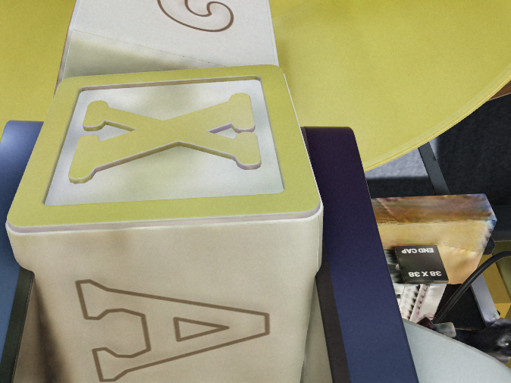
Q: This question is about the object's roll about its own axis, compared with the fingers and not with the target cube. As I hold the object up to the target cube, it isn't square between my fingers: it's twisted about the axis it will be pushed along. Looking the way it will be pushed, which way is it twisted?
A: Counterclockwise

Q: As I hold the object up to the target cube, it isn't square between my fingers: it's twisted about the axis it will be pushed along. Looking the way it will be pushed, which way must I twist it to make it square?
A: Clockwise

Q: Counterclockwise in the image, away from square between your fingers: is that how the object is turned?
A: Yes

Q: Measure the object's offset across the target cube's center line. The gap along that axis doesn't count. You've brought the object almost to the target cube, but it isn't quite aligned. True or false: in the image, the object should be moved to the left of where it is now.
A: True

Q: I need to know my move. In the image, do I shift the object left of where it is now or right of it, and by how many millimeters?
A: Left of it, 4.5 mm

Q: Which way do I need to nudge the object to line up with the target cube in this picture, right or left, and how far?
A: Left, 4.5 mm

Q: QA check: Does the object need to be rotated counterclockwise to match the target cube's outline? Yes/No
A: No

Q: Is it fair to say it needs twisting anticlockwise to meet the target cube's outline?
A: No

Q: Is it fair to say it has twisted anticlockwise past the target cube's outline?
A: Yes

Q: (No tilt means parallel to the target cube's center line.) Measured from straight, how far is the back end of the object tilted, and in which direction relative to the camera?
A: 11.6°, toward the camera

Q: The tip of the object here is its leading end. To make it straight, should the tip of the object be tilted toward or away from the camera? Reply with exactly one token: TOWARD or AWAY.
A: TOWARD

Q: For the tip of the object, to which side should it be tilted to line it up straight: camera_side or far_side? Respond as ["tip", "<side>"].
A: ["tip", "camera_side"]
